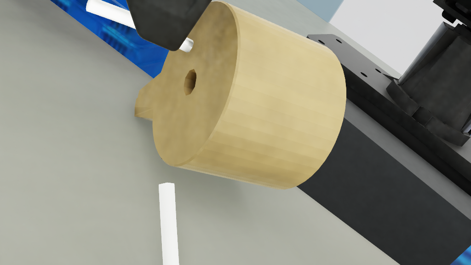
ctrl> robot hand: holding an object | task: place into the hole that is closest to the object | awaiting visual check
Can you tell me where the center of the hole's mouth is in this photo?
(189, 82)
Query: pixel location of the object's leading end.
(190, 46)
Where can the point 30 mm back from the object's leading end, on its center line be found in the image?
(93, 5)
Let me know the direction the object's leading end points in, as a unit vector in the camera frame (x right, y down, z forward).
[0.82, 0.28, 0.51]
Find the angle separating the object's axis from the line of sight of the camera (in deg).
68 deg
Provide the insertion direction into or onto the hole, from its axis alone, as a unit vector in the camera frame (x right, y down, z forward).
[0.82, 0.23, 0.52]
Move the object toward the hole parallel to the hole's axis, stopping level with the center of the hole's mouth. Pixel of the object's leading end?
(204, 51)
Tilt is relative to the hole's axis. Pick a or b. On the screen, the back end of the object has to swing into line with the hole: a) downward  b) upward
a
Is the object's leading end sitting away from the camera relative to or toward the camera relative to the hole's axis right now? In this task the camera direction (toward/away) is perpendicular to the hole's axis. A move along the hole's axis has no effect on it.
Toward
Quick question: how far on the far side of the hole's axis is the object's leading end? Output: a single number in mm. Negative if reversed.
-3.1
